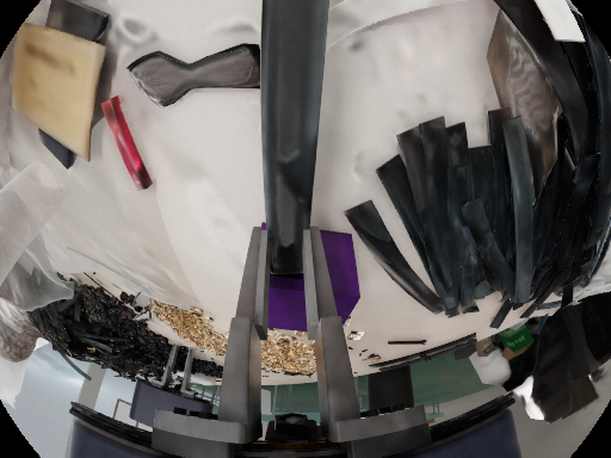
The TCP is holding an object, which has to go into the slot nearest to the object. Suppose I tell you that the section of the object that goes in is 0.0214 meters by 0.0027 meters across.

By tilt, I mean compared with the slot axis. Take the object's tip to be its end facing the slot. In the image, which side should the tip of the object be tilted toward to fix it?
Left
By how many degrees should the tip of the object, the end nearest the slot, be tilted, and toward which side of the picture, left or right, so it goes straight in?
5° to the left
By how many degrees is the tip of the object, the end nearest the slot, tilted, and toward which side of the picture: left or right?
5° to the right
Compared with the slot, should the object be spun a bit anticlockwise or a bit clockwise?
clockwise
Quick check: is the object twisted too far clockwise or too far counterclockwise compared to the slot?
counterclockwise
